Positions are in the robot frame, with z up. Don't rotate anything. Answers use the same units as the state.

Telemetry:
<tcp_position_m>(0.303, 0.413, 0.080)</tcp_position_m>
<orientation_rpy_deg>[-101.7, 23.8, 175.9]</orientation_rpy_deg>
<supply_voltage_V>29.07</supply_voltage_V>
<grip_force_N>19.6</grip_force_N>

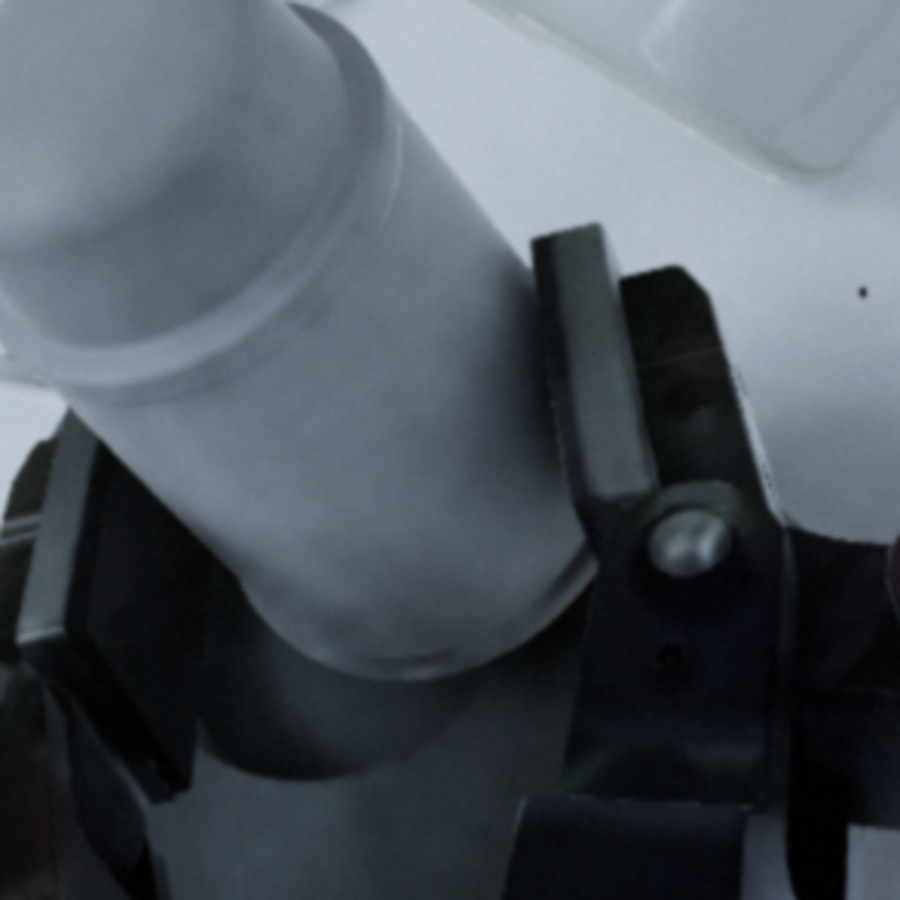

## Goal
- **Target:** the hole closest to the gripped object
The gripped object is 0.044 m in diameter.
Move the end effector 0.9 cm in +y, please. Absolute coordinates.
(0.303, 0.422, 0.080)
